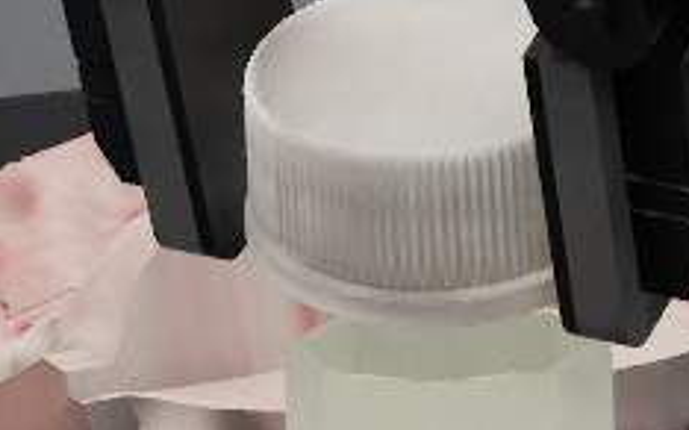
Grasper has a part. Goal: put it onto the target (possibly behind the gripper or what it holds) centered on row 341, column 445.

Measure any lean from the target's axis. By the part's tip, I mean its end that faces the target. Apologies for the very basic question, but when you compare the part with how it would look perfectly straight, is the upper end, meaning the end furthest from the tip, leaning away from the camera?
No
